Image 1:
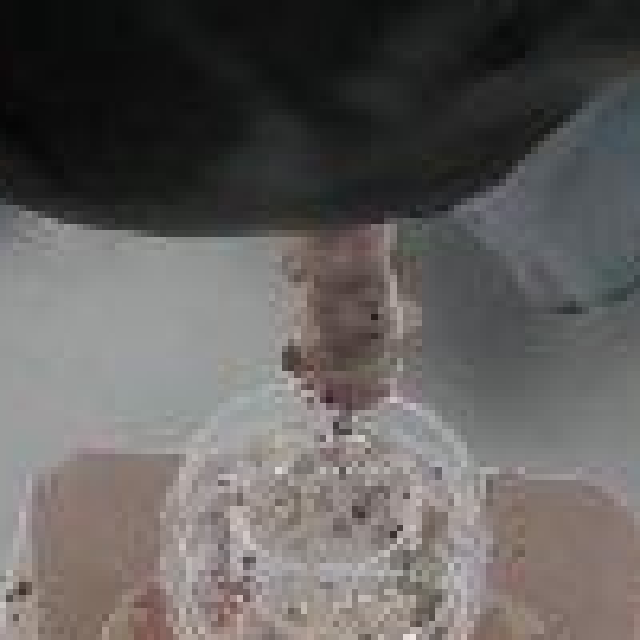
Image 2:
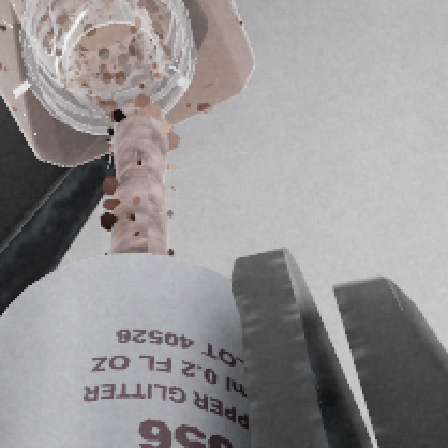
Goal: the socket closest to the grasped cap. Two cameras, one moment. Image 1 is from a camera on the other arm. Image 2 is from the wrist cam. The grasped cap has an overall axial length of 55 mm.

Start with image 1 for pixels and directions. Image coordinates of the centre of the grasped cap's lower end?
(345, 373)
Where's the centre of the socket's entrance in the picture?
(325, 488)
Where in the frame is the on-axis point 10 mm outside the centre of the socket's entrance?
(331, 309)
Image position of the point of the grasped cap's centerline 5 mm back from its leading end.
(338, 301)
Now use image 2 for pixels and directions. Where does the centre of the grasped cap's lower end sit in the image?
(141, 113)
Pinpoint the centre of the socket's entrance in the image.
(115, 69)
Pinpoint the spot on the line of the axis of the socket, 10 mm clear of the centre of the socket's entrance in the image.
(141, 141)
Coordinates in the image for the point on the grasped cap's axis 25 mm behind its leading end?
(135, 367)
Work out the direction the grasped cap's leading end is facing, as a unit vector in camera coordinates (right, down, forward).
[0.04, -0.56, 0.83]
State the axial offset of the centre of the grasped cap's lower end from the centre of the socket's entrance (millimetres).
6 mm
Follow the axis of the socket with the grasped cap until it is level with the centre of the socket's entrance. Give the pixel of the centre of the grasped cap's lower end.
(126, 71)
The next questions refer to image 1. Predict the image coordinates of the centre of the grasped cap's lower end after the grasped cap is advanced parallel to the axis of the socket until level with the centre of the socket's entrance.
(341, 477)
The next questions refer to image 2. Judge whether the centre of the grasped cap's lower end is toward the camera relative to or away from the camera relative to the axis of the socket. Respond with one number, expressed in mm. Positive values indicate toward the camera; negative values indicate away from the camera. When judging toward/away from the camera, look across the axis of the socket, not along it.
0
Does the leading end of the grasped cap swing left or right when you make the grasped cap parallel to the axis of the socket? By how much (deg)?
left, 10°
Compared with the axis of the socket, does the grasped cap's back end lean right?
no
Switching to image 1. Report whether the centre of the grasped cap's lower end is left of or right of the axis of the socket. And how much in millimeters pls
right, 1 mm
